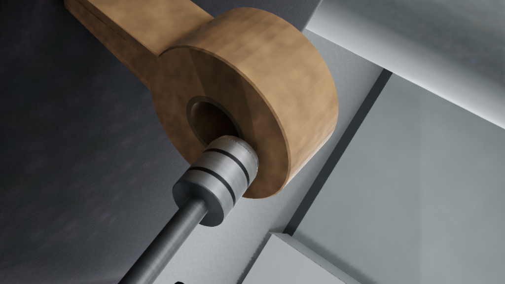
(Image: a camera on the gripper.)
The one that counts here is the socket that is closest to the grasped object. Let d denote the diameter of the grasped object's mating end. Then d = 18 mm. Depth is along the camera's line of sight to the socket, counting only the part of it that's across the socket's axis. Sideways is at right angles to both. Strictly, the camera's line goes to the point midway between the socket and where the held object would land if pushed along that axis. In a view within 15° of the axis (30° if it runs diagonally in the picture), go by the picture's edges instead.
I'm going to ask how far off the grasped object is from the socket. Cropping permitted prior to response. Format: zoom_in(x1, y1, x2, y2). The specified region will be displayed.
zoom_in(50, 14, 320, 284)
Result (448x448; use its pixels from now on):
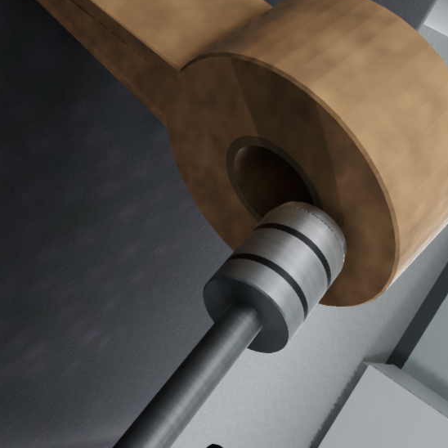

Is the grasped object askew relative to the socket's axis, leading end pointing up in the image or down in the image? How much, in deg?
up, 7°

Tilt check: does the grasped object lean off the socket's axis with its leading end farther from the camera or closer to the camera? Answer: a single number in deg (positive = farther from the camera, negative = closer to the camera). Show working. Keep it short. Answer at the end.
If it were straight, the grasped object would be seen about 57° from end-on
It's seen about 50° from end-on
Its rear end leans 57 - 50 = 7° closer to the camera, so its leading end points farther from the camera
Answer: 7

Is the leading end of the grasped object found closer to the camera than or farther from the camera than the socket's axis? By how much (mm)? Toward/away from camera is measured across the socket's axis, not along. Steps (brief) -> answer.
Leading end at (309, 234), socket at (273, 190)
Gap along the axis ≈ 2.6 mm
Pushed straight in, it lands at (318, 226)
Its miss has a component of 9.4 px closer to the camera
Scale that way ≈ 2.79 px/mm
Offset = 9.4 / 2.79 = 3.4 mm
Answer: closer, 3.4 mm
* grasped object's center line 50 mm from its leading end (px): (157, 428)
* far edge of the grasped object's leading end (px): (289, 252)
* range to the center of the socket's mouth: 16.9 cm
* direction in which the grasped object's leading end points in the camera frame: [0.45, -0.58, 0.68]
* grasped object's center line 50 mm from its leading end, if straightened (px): (118, 412)
